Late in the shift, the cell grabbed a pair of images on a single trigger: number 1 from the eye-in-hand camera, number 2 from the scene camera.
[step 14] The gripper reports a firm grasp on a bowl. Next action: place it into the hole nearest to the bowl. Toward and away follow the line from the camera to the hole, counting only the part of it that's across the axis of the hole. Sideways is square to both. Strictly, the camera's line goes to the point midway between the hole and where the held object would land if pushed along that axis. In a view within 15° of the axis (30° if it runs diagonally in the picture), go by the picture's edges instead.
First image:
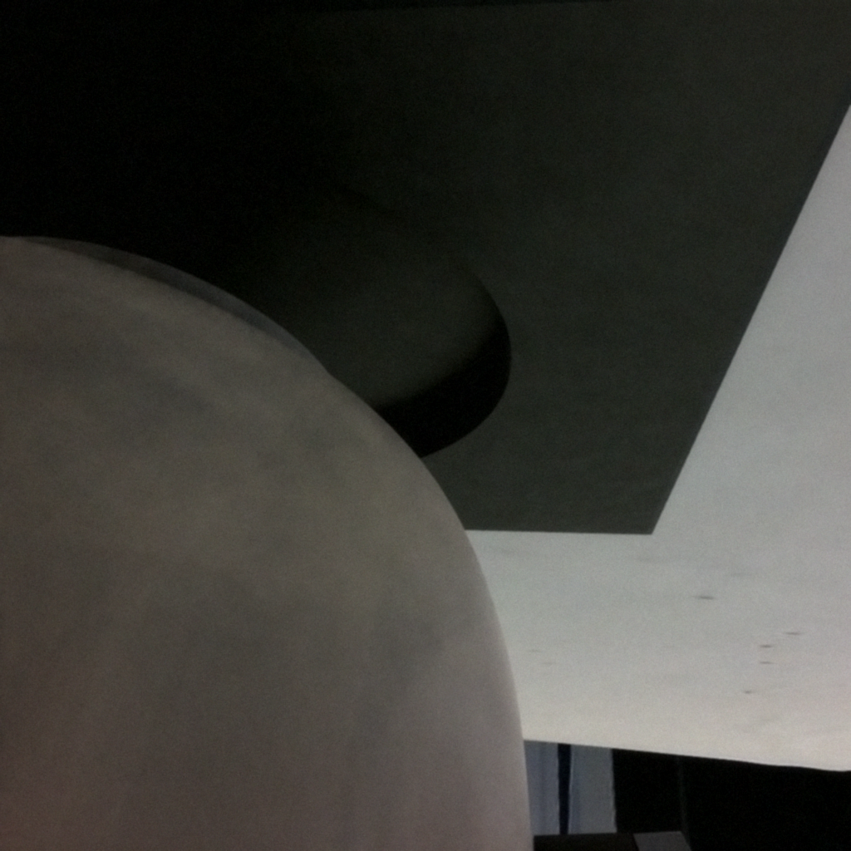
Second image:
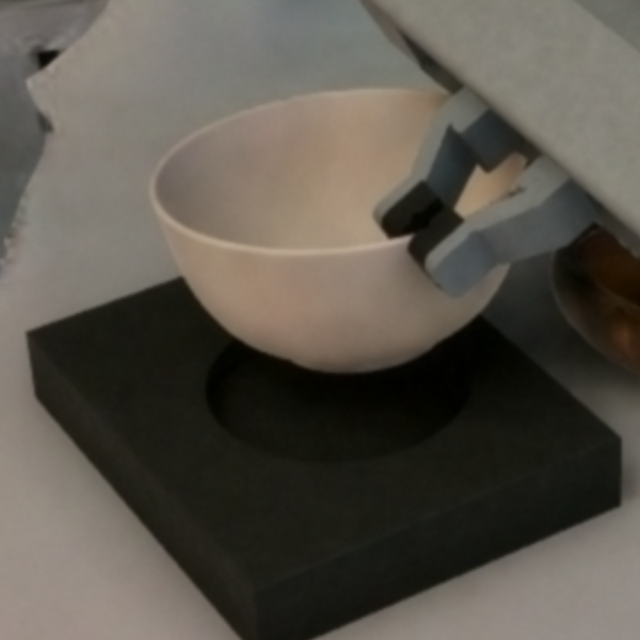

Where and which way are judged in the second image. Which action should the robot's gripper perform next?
Tilt the bowl's rear end 3° to the right and 7° toward the viewer, pivoting on its leading end. Move the bowl 7.9 mm to the left and 10.8 mm toward the viewer. Then guide it straight in.
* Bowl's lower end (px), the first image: (151, 375)
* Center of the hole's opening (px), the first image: (232, 358)
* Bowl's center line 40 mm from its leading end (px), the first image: (23, 680)
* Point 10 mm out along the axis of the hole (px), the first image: (221, 416)
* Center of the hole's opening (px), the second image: (338, 380)
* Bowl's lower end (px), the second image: (361, 331)
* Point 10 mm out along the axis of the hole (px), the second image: (337, 354)
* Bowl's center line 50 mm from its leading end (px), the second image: (344, 189)
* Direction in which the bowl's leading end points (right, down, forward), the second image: [0.08, 0.88, 0.46]
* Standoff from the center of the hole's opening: 10.6 mm
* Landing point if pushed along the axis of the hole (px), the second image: (362, 359)
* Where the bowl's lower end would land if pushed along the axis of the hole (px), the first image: (167, 310)
